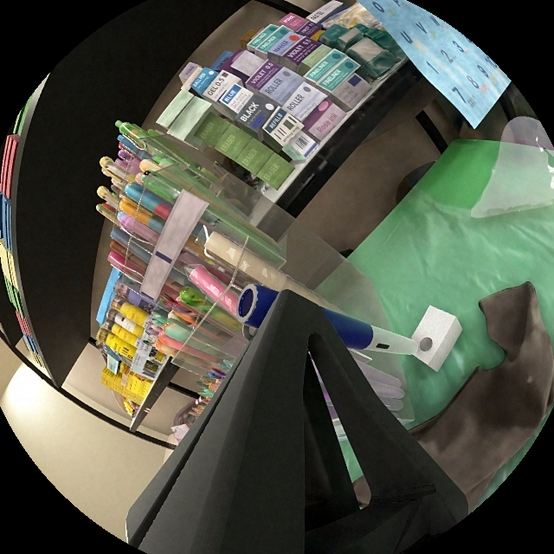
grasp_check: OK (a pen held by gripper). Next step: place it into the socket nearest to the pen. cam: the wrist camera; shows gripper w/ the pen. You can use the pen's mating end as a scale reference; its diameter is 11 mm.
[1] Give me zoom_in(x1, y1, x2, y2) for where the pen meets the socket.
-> zoom_in(370, 310, 470, 410)
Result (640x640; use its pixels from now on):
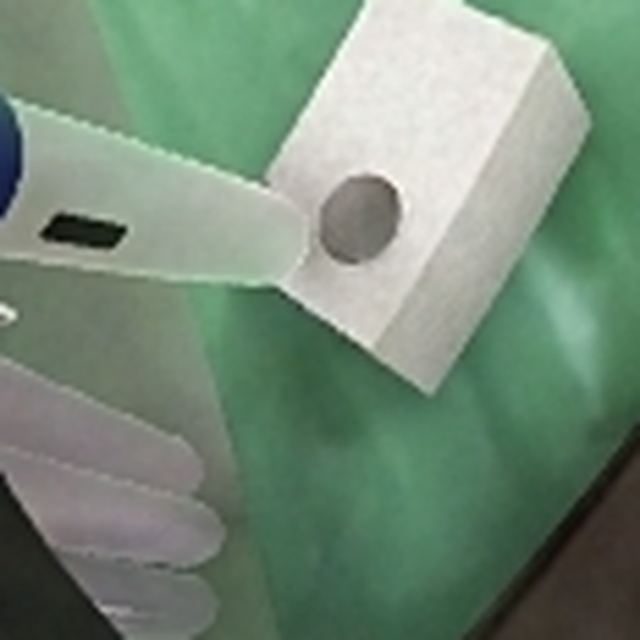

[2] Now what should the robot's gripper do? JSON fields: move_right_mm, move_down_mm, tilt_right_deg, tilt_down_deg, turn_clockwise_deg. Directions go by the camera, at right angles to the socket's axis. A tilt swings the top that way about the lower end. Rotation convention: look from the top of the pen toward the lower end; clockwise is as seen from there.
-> {"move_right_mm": 7.4, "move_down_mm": -4.9, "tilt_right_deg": 2, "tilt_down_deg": -14, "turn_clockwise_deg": 0}

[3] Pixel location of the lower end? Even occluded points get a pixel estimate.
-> (277, 241)

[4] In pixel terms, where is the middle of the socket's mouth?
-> (359, 218)

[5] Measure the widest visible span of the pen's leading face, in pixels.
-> 78

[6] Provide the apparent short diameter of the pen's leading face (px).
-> 68

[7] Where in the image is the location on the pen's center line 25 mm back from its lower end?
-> (208, 226)

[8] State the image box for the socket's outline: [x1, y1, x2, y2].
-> [318, 173, 401, 264]

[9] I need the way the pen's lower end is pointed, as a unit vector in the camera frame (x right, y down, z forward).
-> [0.79, 0.33, 0.51]

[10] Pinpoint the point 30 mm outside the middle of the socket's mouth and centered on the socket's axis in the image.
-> (276, 143)

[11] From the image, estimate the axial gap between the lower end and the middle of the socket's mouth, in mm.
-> 19.0

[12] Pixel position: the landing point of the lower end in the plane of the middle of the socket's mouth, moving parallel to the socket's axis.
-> (329, 281)

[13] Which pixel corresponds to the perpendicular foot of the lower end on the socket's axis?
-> (309, 173)

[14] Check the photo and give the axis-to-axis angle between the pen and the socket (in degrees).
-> 14
